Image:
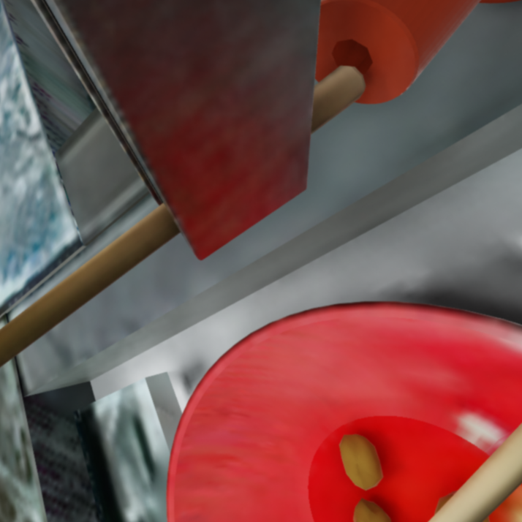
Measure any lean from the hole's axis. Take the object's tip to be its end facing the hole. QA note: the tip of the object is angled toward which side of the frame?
Right
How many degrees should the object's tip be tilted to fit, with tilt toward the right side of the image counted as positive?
-14°
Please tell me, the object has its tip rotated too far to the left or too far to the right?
Too far to the right.
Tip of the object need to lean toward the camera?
No
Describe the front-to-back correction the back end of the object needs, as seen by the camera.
Leaning toward the camera
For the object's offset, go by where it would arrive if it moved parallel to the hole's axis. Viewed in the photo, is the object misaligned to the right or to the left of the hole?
Right
